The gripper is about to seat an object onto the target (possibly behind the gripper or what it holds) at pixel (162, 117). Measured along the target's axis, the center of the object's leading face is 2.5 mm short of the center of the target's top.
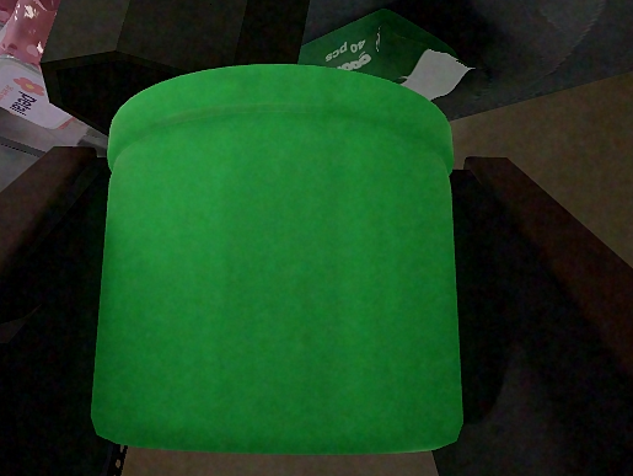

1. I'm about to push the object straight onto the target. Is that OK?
Not yet. Swing the object's tail end 9° to the left and 3° further from the camera, pivoting on its leading end. Shift the object 11.5 mm to the left and 6.3 mm further from the camera. Then slide it straight on.
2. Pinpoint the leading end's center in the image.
[280, 145]
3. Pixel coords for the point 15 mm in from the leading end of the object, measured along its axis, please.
[278, 311]
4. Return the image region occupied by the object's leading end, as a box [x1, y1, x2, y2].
[110, 61, 451, 196]
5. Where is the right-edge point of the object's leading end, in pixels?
[436, 157]
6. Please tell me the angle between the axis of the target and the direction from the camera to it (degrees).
69
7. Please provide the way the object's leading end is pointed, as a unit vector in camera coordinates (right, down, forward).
[0.02, -0.95, 0.33]
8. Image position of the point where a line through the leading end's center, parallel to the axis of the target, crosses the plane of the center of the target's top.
[285, 120]
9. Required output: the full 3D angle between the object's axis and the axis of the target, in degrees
10
